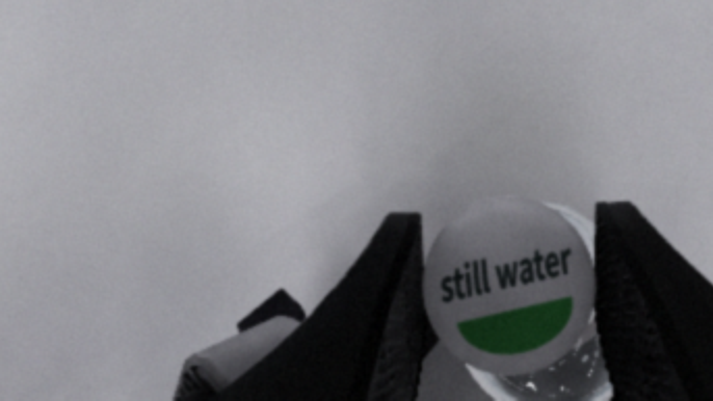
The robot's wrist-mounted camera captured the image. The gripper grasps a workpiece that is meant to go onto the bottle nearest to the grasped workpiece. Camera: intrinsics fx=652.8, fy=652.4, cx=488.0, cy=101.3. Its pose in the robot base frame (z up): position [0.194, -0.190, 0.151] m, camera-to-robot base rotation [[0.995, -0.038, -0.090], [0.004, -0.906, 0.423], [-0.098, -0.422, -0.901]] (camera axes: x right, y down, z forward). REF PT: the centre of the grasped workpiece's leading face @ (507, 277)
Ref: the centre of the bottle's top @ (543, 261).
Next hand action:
Swing the workpiece's tail end 5.4 degrees to the left and 15.7 degrees toward the top of the picture, pivoting on its bottom. Shift the workpiece 6.9 mm to the right and 4.0 mm toward the top of the picture. Then push it straight on.
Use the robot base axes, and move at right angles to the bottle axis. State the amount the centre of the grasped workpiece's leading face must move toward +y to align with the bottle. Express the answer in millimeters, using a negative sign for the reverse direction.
4.1
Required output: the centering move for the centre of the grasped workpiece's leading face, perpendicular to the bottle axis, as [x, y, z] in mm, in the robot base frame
[6.9, 4.1, 0.0]
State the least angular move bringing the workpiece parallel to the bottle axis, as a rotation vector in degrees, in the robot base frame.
[-16, -6, 0]
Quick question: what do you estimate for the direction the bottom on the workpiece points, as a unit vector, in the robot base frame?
[-0.10, 0.27, -0.96]
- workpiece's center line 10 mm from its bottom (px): (509, 283)
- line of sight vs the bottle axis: 11.3 degrees
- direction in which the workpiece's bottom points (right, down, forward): [0.00, 0.16, 0.99]
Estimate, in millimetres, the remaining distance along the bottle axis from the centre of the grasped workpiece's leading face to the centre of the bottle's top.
Hard to tell when looking along the axis: roughly 0 to 12 mm. A look from the side would settle it.
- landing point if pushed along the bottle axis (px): (509, 282)
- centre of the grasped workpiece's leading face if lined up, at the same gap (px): (542, 256)
